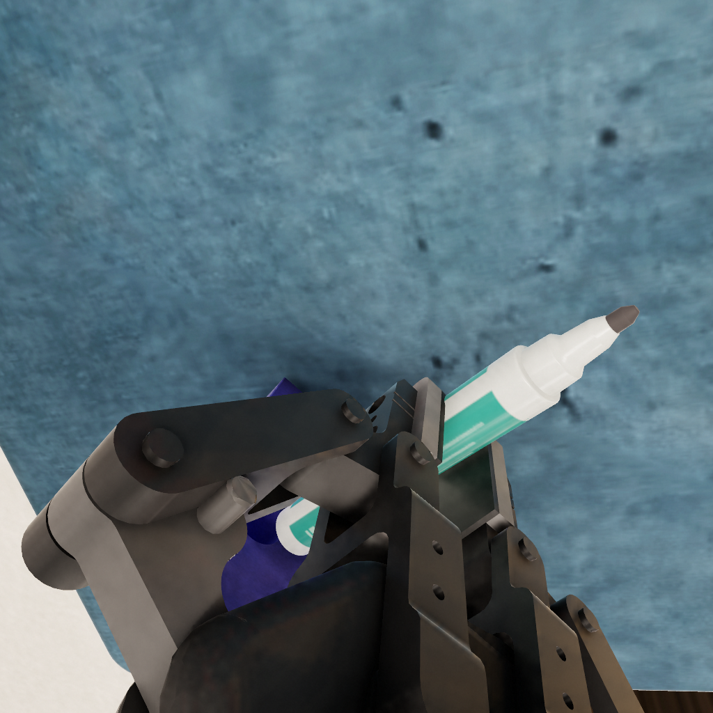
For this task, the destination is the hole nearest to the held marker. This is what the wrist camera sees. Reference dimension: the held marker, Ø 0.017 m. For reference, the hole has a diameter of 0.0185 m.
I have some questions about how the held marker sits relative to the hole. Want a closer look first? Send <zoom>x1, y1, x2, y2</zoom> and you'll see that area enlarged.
<zoom>190, 480, 350, 640</zoom>
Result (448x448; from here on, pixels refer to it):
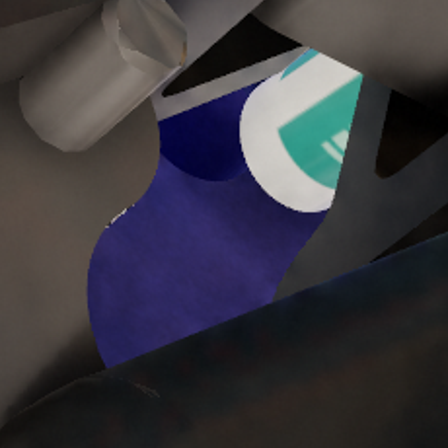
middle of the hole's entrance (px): (199, 114)
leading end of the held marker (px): (296, 144)
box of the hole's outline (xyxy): [136, 51, 258, 181]
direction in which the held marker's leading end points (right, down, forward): [-0.63, 0.54, 0.57]
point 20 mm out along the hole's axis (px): (289, 31)
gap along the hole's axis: 12 mm
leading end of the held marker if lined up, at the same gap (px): (251, 66)
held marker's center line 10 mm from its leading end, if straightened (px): (345, 102)
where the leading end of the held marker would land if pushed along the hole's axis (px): (242, 192)
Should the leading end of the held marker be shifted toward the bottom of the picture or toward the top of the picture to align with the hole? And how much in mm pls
up, 11 mm
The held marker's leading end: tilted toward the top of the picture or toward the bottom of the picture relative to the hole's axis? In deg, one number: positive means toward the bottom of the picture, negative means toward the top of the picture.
-5
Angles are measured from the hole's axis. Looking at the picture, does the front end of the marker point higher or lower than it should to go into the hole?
higher
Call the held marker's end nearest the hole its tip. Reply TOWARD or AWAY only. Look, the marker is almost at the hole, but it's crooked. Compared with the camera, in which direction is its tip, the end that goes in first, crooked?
AWAY
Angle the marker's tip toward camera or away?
toward
